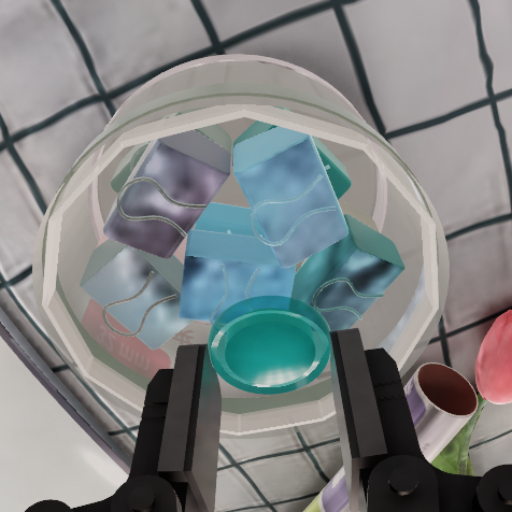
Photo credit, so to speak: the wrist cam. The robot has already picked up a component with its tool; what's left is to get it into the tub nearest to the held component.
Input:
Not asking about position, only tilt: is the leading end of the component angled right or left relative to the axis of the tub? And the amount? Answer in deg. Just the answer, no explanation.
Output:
1 degree right
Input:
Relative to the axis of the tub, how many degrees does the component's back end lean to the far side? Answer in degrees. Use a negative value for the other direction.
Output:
0
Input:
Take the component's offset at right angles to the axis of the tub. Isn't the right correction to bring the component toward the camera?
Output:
Yes
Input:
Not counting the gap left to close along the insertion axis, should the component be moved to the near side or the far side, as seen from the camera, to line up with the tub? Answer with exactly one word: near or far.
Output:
near
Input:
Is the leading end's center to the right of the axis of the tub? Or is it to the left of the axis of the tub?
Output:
right
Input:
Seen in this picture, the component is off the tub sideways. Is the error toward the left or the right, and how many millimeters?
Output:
Toward the right, 6.5 mm
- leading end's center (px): (269, 339)
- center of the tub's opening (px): (241, 311)
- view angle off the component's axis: 43 degrees
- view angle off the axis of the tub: 40 degrees
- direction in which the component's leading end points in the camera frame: [0.01, -0.51, 0.86]
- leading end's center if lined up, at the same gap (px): (241, 312)
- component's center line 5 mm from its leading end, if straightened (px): (270, 353)
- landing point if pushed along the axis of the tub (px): (269, 338)
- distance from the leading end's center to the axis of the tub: 11.1 mm
